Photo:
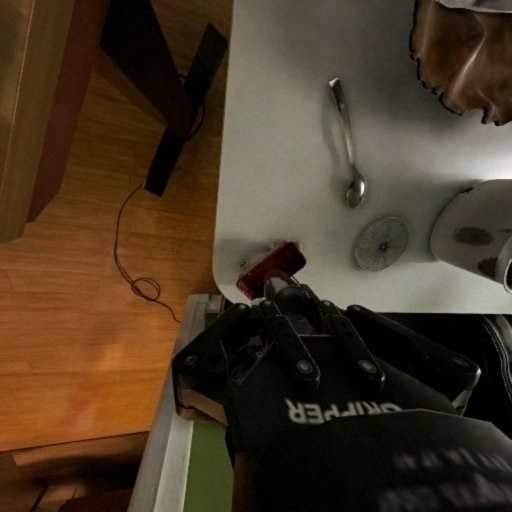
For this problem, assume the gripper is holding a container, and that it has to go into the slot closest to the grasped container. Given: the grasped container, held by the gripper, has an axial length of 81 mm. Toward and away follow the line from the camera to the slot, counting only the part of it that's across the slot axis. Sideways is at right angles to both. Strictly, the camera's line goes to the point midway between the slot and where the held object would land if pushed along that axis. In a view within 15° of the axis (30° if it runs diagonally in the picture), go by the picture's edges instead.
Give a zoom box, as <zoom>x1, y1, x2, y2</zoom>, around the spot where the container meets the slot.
<zoom>200, 220, 350, 370</zoom>
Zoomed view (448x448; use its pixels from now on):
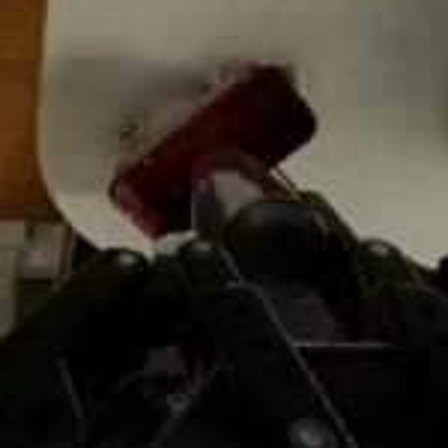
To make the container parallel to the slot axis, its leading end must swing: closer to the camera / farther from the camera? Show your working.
If it were straight, the container would be seen about 37° from end-on
It's seen about 17° from end-on
Its tail end leans 37 - 17 = 20° closer to the camera, so its leading end points farther from the camera
Answer: Closer
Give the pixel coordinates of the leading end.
(224, 181)
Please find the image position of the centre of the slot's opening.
(214, 160)
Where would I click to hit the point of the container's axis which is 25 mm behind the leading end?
(236, 196)
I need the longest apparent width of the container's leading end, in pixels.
71
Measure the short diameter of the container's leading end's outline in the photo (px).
68
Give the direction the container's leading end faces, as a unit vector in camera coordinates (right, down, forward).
[-0.06, -0.09, 0.99]
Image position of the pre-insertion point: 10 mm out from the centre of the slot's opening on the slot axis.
(220, 171)
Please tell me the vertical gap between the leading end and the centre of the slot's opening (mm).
18.0
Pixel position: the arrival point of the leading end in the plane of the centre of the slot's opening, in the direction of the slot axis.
(214, 160)
